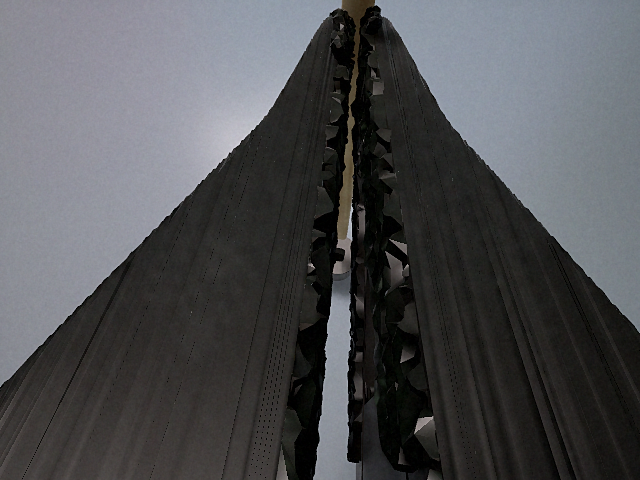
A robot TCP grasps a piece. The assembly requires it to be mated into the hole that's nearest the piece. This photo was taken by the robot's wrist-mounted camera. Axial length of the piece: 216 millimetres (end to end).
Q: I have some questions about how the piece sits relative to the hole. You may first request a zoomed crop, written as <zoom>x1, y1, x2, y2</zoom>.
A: <zoom>300, 210, 400, 310</zoom>
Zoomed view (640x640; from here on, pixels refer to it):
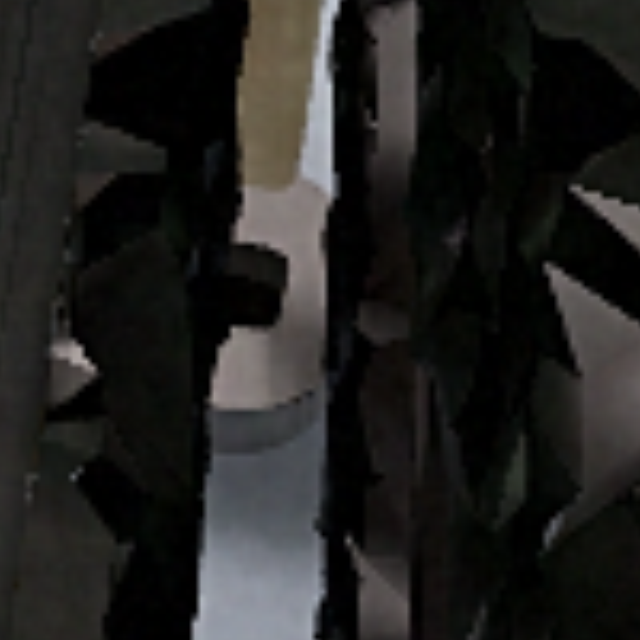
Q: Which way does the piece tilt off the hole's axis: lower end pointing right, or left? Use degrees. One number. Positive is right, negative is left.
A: +1
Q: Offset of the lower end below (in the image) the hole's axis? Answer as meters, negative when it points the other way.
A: -0.006
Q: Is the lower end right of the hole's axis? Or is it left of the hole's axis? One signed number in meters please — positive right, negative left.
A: +0.001
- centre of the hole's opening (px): (243, 284)
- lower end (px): (260, 147)
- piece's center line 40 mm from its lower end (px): (268, 29)
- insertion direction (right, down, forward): [0.01, 0.20, 0.98]
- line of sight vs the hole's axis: 10°
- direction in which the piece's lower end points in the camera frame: [0.03, 0.19, 0.98]
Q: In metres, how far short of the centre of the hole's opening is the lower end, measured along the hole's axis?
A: Can't tell exactly when looking along the axis: about 0.021 to 0.051 m. A look from the side would settle it.
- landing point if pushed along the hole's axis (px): (249, 222)
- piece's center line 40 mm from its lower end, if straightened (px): (276, 26)
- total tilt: 1°
